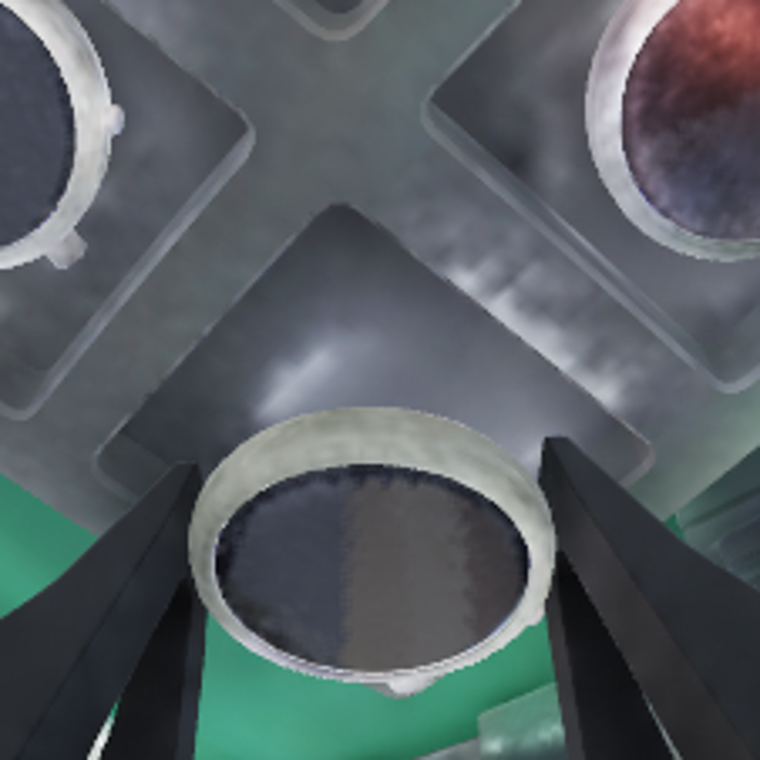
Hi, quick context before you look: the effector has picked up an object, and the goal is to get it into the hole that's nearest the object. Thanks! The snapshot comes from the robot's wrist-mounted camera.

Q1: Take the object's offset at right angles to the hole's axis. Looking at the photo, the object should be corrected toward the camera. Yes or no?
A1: No
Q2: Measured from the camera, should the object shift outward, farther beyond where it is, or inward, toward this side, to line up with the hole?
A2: Outward
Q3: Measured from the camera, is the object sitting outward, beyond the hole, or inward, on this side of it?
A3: Inward
